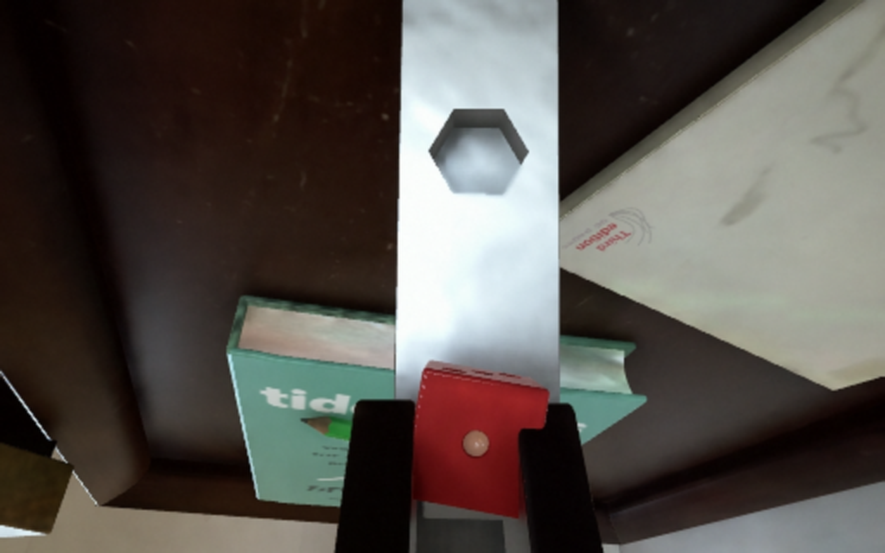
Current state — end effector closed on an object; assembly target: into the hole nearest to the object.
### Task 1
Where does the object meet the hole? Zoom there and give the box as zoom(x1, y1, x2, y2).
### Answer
zoom(300, 203, 650, 553)
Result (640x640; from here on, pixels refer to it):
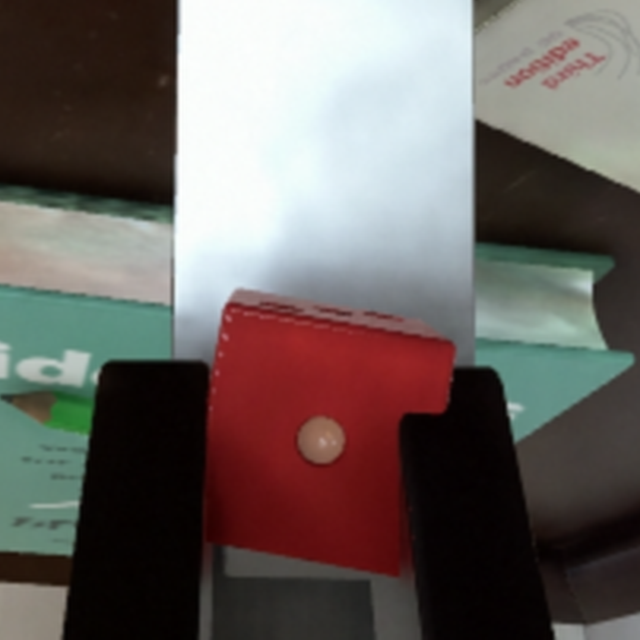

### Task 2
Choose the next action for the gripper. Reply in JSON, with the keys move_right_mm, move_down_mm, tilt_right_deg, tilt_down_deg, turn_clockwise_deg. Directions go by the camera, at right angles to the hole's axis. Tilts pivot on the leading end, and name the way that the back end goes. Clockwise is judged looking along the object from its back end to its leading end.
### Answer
{"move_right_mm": 0.9, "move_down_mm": 7.6, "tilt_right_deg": 0, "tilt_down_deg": 0, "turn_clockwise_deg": -9}

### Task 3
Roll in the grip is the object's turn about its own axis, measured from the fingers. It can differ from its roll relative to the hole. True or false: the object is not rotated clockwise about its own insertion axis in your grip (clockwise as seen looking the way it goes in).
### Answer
False

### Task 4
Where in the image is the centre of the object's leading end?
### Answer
(312, 400)

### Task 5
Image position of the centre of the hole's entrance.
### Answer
(321, 478)

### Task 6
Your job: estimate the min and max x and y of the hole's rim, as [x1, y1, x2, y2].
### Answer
[223, 379, 418, 580]

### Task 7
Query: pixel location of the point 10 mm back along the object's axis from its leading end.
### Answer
(318, 425)

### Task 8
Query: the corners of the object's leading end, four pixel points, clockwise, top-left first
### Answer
(233, 286), (425, 320), (393, 515), (199, 480)

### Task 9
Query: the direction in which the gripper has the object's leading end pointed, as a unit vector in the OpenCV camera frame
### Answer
[0.01, 0.08, 1.00]

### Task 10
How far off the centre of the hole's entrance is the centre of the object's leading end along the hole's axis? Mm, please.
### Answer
Hard to tell from nearly end-on: probably 2 to 13 mm. A side view would settle it.

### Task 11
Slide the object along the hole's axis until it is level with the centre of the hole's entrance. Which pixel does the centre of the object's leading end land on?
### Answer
(309, 384)
